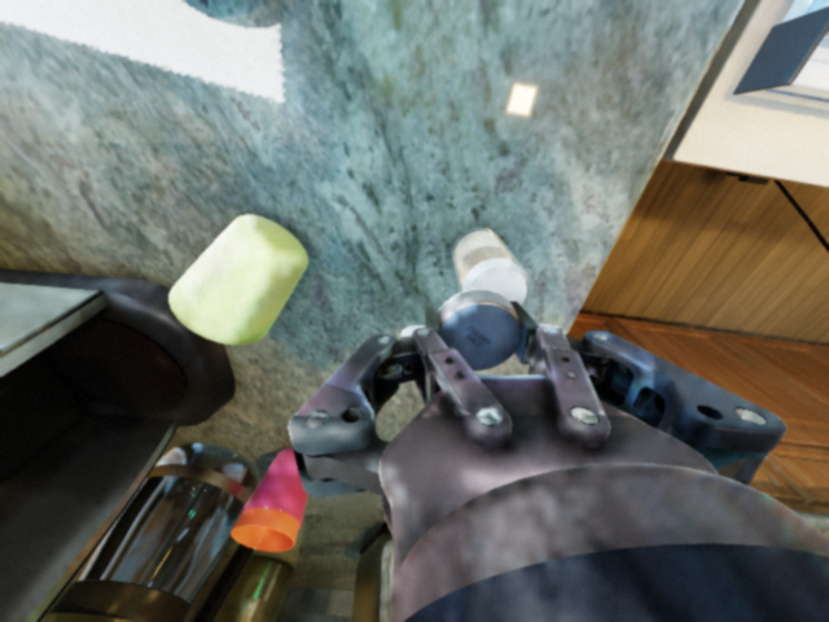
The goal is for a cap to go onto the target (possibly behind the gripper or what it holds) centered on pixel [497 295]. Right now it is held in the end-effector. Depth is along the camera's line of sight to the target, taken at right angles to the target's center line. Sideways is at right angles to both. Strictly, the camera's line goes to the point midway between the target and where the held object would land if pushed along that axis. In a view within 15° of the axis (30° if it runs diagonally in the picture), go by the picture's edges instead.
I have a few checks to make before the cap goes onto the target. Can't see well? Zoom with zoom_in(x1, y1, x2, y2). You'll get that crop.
zoom_in(360, 220, 560, 420)
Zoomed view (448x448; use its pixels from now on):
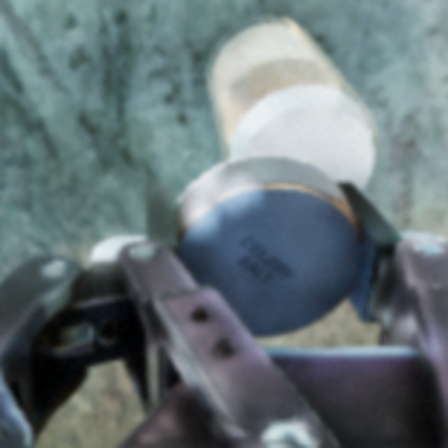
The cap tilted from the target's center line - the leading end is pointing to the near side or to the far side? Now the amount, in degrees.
far side, 2°
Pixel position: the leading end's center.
[257, 234]
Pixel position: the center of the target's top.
[307, 168]
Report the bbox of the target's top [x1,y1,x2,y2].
[235, 101, 381, 228]
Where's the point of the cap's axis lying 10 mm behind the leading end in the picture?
[263, 256]
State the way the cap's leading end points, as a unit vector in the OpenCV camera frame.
[0.03, -0.49, 0.87]
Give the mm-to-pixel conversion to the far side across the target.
3.1
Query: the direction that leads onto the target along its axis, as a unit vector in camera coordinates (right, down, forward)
[0.04, -0.52, 0.85]
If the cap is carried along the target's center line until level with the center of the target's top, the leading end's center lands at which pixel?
[245, 189]
